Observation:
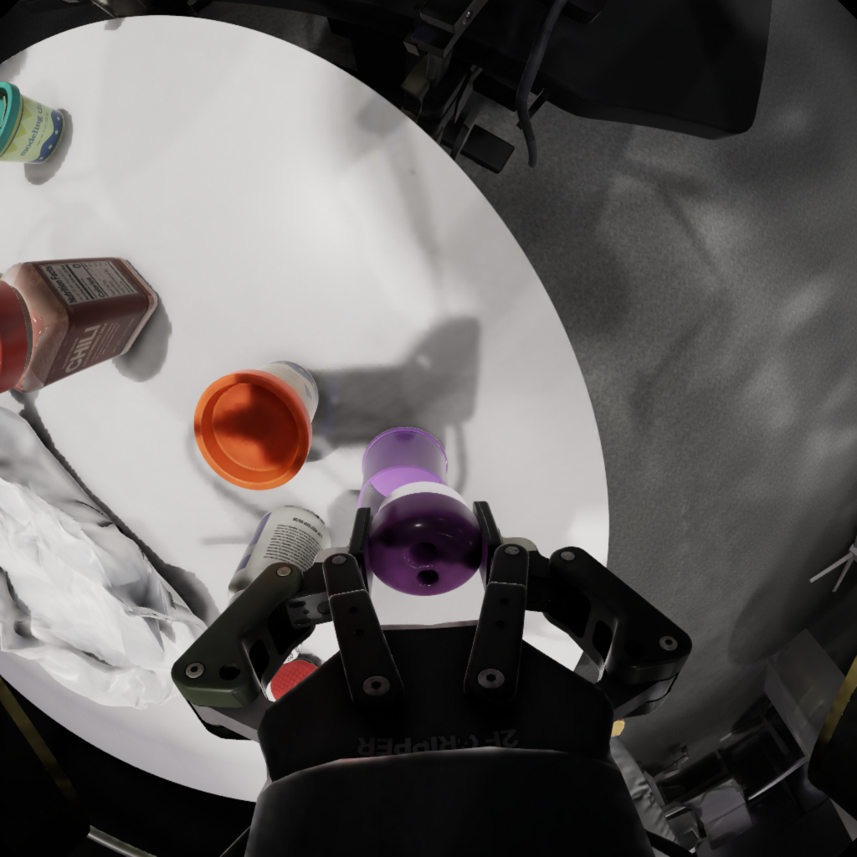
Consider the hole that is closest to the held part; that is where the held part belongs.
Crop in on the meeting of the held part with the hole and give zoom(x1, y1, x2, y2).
zoom(310, 440, 510, 640)
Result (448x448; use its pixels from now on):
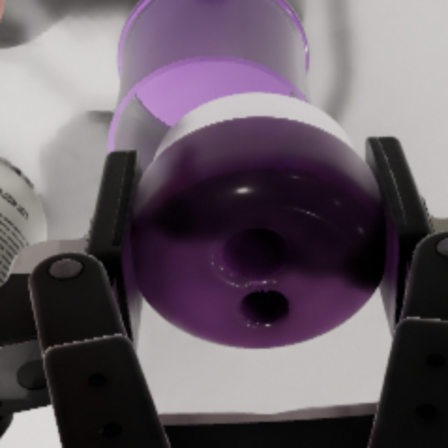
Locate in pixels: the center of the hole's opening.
[214, 151]
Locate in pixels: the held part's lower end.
[255, 178]
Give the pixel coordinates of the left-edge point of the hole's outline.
[114, 155]
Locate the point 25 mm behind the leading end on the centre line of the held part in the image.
[260, 267]
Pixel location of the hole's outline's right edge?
[316, 145]
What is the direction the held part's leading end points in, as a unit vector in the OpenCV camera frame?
[-0.04, -0.43, 0.90]
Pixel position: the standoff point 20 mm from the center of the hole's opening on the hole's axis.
[216, 208]
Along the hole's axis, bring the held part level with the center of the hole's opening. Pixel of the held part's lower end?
[252, 150]
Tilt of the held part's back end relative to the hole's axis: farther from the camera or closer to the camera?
Farther
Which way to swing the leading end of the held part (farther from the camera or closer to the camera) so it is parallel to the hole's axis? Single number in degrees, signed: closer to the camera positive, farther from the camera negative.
-4
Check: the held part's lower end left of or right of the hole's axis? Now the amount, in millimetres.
Right, 8 mm
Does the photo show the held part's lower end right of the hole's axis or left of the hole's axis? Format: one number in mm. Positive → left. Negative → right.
-8
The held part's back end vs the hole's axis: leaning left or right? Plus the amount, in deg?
Left, 1°
